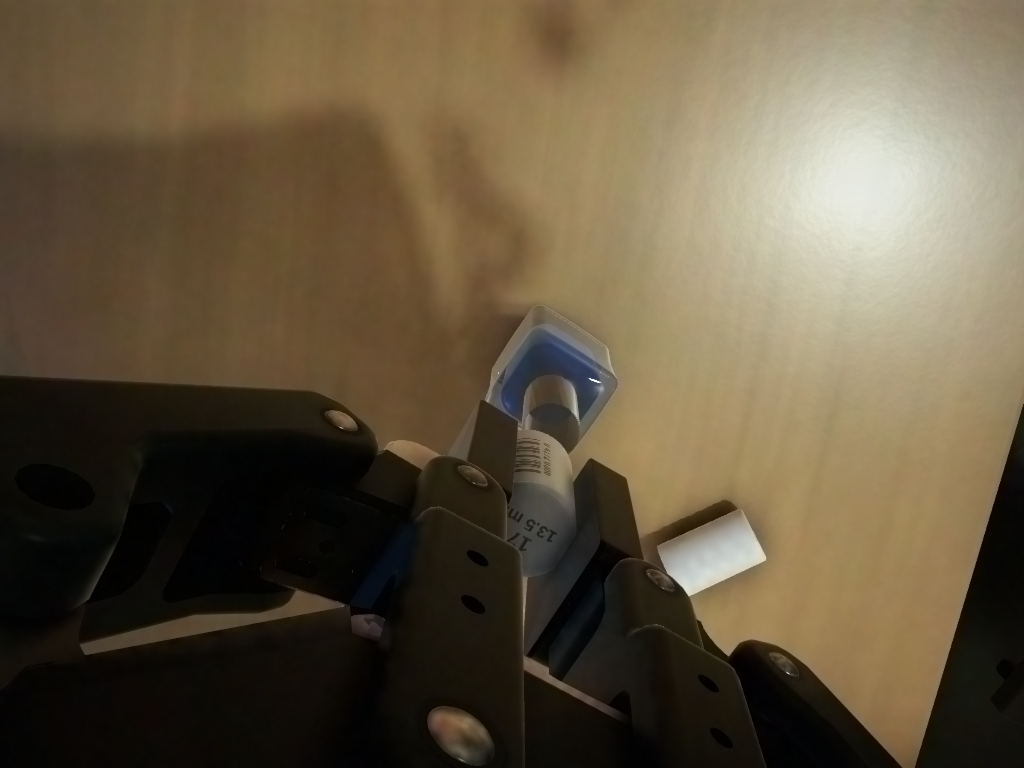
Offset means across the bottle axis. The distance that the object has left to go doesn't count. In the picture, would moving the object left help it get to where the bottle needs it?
No
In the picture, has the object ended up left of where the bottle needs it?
Yes
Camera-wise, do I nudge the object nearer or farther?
farther
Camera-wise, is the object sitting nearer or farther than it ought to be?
nearer
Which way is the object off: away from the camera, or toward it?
toward
